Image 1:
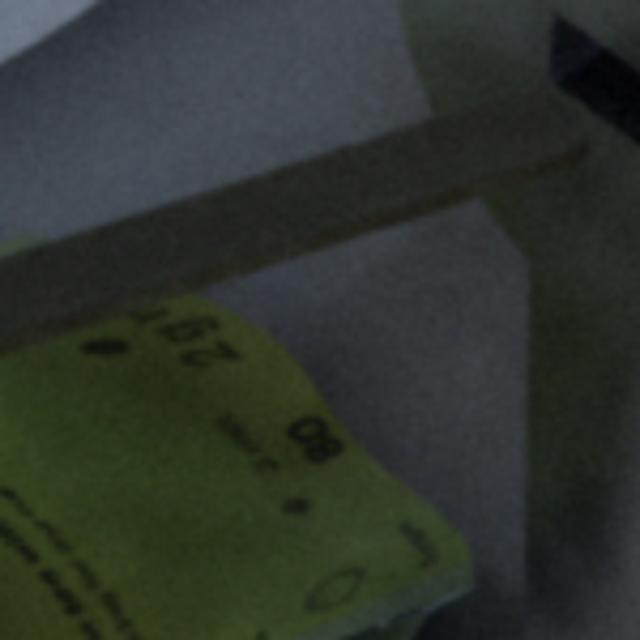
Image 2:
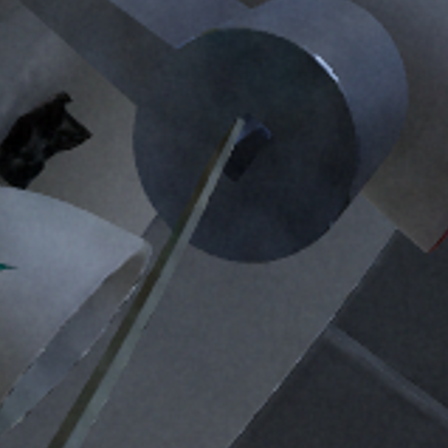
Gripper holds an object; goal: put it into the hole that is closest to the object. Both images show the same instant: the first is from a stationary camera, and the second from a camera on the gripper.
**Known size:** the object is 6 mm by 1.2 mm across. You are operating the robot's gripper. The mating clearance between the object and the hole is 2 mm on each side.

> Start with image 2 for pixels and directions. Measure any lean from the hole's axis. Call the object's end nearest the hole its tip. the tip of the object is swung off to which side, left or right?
left
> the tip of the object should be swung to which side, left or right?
right
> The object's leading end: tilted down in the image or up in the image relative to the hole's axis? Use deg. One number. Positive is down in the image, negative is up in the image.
-1
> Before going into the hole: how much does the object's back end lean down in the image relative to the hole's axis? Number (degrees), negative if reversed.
1
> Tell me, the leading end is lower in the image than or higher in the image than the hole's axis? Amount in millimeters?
2.8 mm higher
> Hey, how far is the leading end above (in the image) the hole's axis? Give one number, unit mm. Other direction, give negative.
2.8
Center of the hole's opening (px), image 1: (613, 90)
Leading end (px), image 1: (569, 120)
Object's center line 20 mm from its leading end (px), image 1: (287, 212)
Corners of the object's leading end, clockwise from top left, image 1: (538, 83), (604, 140), (600, 157), (534, 100)
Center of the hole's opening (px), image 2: (241, 148)
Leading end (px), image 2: (231, 131)
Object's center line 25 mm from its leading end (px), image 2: (205, 185)
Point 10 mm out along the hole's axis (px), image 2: (218, 165)
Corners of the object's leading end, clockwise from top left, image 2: (239, 114), (246, 118), (223, 149), (217, 144)
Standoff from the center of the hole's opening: 1.6 mm
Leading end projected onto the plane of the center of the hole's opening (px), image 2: (235, 129)
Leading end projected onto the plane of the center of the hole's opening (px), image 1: (590, 107)
